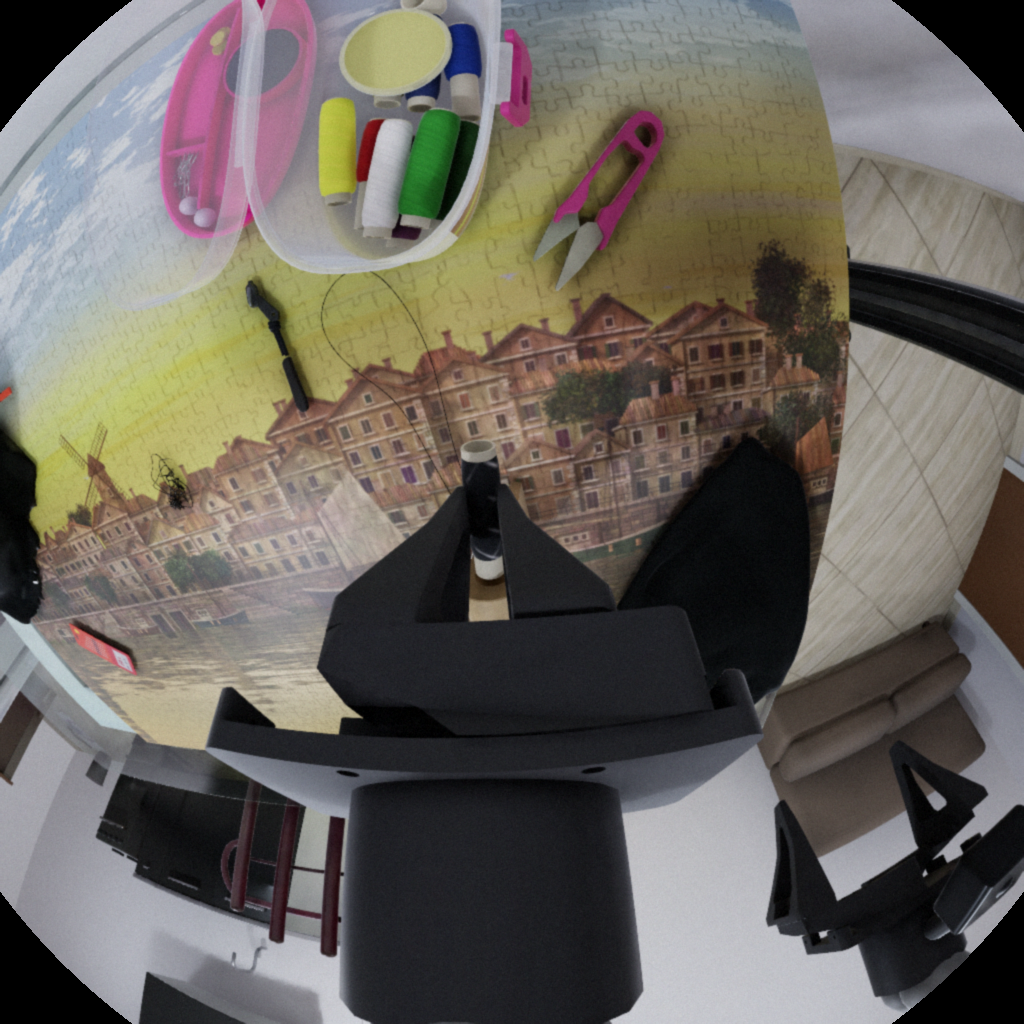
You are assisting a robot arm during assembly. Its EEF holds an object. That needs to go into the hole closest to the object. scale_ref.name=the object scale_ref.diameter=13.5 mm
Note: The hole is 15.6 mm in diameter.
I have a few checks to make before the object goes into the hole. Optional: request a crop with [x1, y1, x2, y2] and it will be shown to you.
[350, 450, 540, 640]
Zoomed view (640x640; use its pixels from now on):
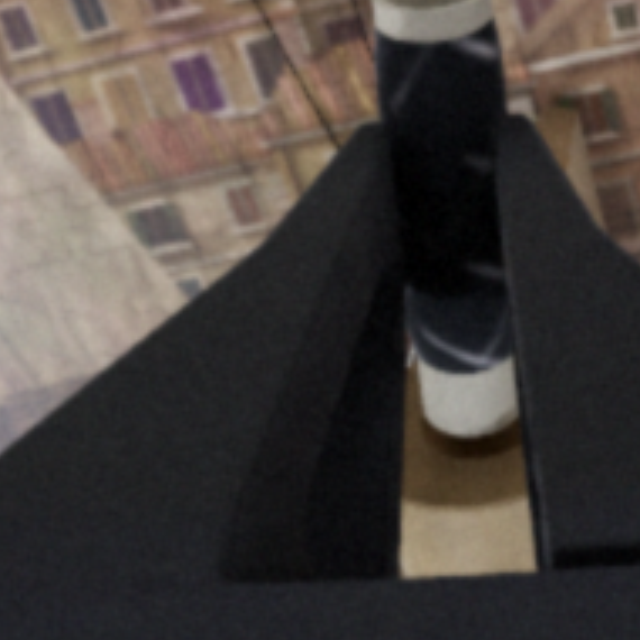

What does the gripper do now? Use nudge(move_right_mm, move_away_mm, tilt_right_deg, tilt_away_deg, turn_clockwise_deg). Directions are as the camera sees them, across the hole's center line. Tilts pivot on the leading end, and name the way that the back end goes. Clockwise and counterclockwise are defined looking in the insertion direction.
nudge(1.0, 1.8, -9, 2, 0)
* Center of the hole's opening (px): (485, 413)
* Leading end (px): (473, 403)
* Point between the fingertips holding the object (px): (449, 164)
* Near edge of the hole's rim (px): (498, 454)
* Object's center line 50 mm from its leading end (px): (433, 8)
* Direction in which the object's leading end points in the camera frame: [0.05, 0.85, 0.53]
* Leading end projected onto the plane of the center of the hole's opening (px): (480, 425)
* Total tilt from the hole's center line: 9.1 degrees
